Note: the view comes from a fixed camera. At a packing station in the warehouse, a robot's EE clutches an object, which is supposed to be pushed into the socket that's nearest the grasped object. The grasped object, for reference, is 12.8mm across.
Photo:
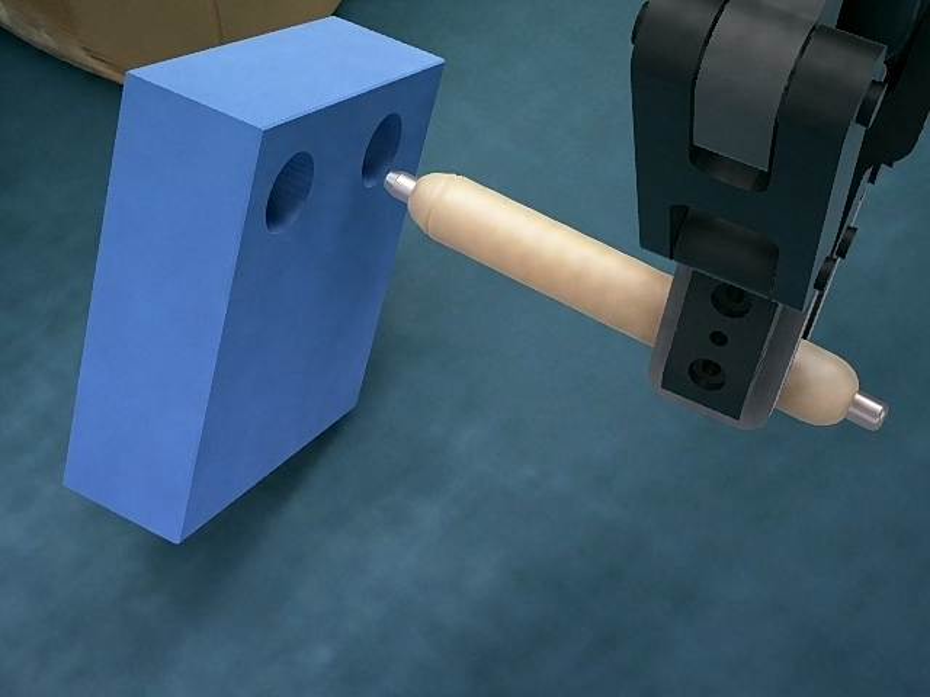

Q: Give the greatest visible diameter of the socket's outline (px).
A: 79
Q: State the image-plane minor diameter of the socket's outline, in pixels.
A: 29
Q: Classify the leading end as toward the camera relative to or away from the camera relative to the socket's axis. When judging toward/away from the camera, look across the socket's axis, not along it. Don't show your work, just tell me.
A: toward
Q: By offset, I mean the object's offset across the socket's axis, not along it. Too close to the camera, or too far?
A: Too close.
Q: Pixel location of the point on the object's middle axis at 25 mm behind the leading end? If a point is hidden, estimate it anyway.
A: (505, 235)
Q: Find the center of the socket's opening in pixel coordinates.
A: (382, 150)
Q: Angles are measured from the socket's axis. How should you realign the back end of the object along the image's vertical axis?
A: Tilt it up
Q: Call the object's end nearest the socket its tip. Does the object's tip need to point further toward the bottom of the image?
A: Yes
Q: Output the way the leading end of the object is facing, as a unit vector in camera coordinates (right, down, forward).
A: [-0.87, -0.44, 0.21]
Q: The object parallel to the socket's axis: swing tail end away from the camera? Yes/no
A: no
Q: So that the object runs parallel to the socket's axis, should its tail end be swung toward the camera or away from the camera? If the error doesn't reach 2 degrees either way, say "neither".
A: toward
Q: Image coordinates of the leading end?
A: (387, 178)
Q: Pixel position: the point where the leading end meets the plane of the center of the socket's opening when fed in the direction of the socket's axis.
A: (357, 165)
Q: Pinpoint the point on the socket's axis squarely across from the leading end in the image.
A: (411, 162)
